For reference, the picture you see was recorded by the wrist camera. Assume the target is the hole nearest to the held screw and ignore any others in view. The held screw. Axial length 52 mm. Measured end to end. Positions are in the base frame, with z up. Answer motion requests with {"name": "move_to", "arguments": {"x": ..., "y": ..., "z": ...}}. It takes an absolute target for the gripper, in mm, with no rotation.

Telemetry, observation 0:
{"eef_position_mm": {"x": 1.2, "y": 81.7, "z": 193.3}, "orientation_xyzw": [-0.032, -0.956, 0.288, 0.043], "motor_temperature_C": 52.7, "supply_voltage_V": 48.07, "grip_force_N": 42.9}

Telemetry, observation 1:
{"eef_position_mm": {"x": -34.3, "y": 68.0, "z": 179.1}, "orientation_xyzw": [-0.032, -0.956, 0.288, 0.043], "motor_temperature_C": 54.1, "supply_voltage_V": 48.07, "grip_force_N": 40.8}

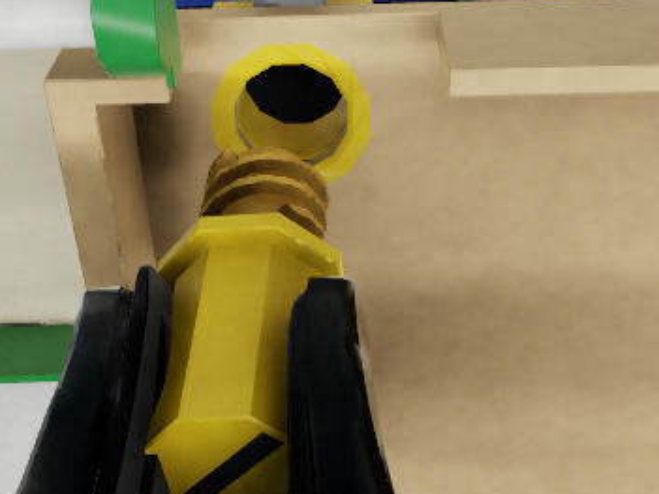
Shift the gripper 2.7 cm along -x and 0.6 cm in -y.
{"name": "move_to", "arguments": {"x": -61.3, "y": 62.0, "z": 179.1}}
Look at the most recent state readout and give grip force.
40.8 N
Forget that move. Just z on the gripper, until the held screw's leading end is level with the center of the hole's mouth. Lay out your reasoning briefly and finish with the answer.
Now at {"x": -34.3, "y": 68.0, "z": 179.1}
Move by {"x": 0.0, "y": 0.0, "z": -26.5}
x: -34.3 + 0.0 = -34.3
y: 68.0 + 0.0 = 68.0
z: 179.1 - 26.5 = 152.6
Answer: {"name": "move_to", "arguments": {"x": -34.3, "y": 68.0, "z": 152.6}}
